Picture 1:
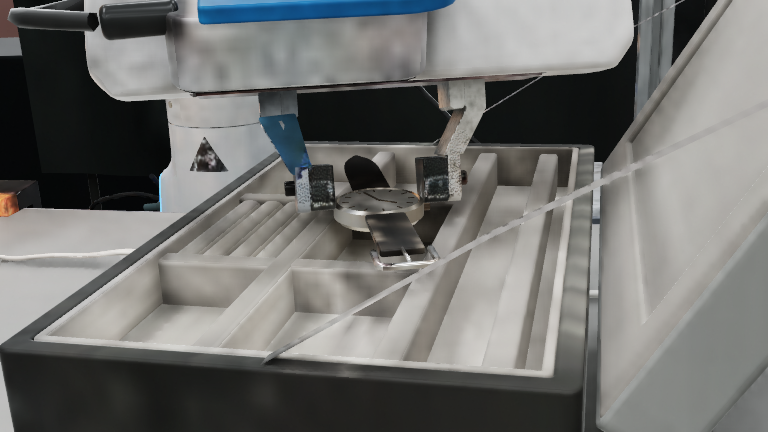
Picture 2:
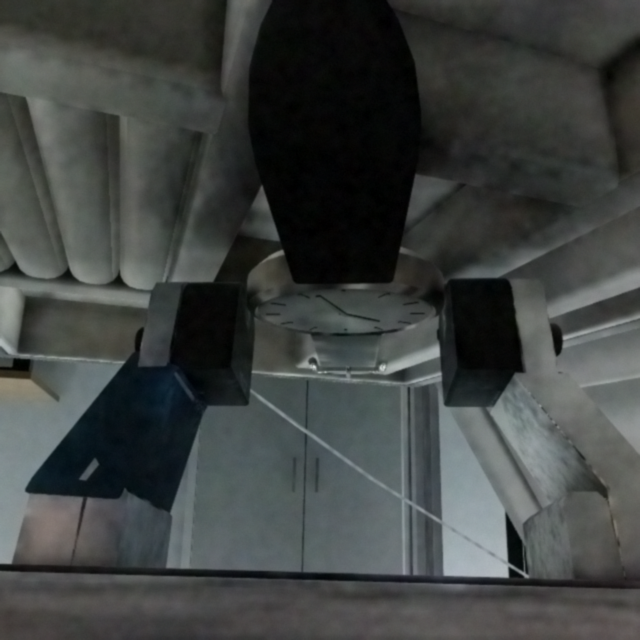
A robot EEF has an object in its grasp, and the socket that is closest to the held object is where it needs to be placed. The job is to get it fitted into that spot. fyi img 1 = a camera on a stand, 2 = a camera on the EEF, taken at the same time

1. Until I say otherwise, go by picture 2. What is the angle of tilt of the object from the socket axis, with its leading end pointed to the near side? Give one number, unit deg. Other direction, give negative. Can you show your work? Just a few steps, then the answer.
If it were straight, the object would be seen about 71° from end-on
It's seen about 71° from end-on
Its back end leans 71 - 71 = 0°
Answer: 0

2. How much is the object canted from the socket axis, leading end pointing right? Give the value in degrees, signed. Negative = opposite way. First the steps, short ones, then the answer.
Leading end at (344, 273)
10 mm back along its center line: (344, 326)
If it were straight, that would be at (344, 326)
The difference has a component of 0.7 px right
At about 5.68 px/mm, that's 0.7 / 5.68 = 0.1 mm
Its back end leans asin(0.1 / 10) = 1° that way, so its leading end points left
Answer: -1

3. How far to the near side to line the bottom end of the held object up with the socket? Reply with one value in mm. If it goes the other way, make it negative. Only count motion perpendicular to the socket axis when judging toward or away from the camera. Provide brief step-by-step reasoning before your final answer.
Picture 2: leading end at (344, 273), socket at (347, 264)
Picture 1: leading end at (379, 219), socket at (381, 229)
Let g be the gap along the axis, d the offset away from picture 2's camera, and s the offset to the right in picture 2
s ≈ -0.4 mm
In picture 2 it looks 1.5 mm out along the axis: 0.94 g + 0.35 d = 1.5
In picture 1 it looks 3.9 mm out along the axis: 0.95 g - 0.32 d + 0.04 s = 3.9
Solving: g = 2.9 mm, d = -3.6 mm
Answer: -3.6
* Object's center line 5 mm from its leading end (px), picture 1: (378, 206)
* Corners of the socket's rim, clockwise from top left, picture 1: (349, 201), (453, 204), (421, 263), (298, 258)
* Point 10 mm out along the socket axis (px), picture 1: (380, 204)
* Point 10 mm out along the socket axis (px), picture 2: (346, 316)
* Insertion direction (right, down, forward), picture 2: [0.02, -0.97, 0.25]
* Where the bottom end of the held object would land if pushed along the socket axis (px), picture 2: (345, 257)
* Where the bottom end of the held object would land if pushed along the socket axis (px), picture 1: (379, 226)
